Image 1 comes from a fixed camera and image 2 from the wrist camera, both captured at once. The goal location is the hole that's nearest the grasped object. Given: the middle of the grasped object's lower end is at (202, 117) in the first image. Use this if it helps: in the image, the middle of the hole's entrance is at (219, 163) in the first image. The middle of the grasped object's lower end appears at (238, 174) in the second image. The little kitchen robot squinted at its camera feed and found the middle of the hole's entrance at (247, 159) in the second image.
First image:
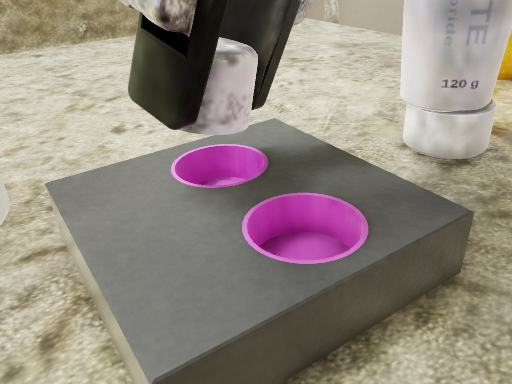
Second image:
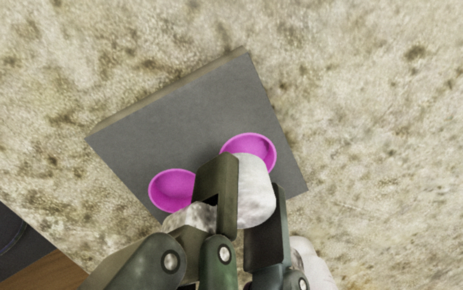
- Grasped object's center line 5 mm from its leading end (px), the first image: (204, 101)
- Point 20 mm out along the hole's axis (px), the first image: (214, 108)
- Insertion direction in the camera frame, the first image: [0.05, 0.87, 0.50]
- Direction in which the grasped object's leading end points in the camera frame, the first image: [-0.14, 0.88, 0.46]
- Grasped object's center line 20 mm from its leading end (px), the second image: (244, 207)
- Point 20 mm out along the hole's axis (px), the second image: (253, 180)
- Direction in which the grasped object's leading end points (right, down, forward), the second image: [-0.11, -0.63, 0.77]
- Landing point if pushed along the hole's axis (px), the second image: (233, 154)
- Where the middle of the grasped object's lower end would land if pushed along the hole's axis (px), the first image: (209, 175)
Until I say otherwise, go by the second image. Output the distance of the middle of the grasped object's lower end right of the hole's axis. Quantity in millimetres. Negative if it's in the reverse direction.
-6.8
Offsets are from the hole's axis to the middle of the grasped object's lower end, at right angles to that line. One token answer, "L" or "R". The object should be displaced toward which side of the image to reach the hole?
R
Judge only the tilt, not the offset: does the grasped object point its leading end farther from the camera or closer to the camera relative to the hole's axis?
Closer
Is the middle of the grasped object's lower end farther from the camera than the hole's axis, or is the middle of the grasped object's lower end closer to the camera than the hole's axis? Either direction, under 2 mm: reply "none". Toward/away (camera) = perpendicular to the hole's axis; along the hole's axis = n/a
Closer
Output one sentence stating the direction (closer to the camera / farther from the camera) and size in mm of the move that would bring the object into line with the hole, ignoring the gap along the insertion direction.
Move it 5.5 mm farther from the camera.
